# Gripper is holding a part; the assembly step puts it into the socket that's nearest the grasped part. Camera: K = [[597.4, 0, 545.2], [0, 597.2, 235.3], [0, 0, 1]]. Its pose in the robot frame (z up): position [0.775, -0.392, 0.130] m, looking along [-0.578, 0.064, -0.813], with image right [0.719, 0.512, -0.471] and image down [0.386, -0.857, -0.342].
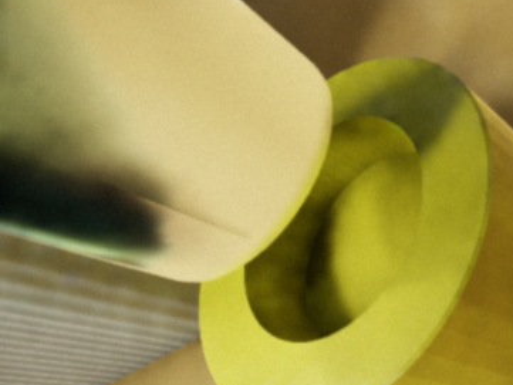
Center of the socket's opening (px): (327,223)
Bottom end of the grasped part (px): (254,173)
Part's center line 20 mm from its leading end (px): (160,122)
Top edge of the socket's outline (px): (382,118)
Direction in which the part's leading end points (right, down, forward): [0.50, 0.39, 0.77]

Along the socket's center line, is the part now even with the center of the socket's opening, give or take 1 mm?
No
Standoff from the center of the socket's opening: 18.8 mm
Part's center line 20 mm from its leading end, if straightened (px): (160,126)
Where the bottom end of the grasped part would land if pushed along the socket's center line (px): (323,207)

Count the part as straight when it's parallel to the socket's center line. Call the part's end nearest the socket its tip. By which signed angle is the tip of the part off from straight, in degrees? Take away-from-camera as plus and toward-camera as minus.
-4°

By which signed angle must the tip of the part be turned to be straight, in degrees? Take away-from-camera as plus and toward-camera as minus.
+4°

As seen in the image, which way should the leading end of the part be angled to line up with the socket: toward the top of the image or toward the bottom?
top

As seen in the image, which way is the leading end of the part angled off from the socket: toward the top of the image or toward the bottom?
bottom

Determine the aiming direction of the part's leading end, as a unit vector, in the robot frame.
[0.07, -0.03, -1.00]

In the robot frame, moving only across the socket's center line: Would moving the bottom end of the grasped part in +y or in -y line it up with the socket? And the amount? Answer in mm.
2.5 mm -y

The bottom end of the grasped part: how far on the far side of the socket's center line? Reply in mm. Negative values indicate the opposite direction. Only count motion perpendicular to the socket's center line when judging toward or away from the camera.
4.0

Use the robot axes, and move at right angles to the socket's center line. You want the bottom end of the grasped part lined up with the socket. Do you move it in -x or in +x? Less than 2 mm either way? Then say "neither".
+x

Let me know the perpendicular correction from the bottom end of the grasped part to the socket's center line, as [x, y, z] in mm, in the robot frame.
[4.3, -2.5, 0.0]

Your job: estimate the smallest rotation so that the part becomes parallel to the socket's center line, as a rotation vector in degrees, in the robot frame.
[2, 4, 0]

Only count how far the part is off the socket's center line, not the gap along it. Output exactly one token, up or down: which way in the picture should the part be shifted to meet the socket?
down
